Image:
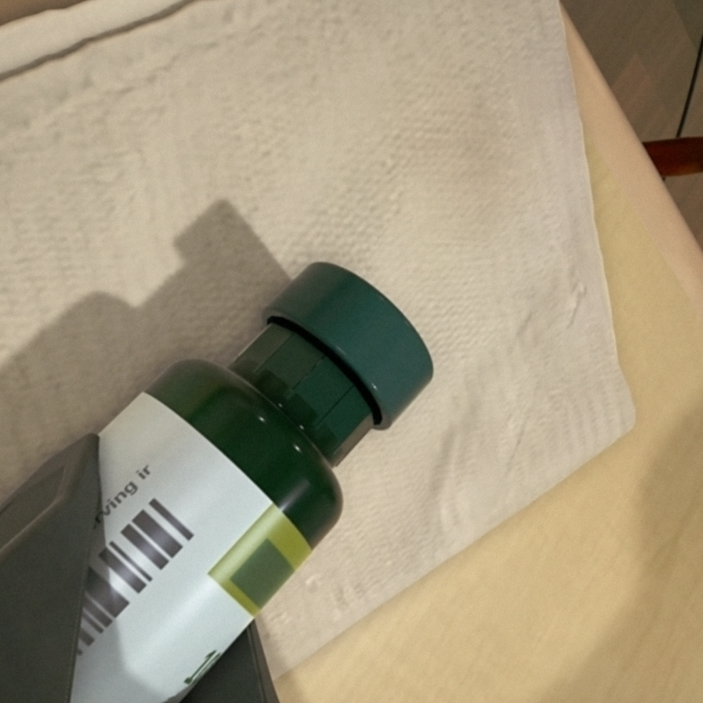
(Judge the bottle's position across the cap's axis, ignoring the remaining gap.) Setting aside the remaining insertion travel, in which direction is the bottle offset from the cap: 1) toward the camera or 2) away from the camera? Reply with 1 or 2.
2
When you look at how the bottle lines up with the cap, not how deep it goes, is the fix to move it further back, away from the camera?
No
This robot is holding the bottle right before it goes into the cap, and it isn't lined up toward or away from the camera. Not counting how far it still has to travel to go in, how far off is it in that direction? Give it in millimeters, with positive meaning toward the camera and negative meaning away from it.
-2.3 mm
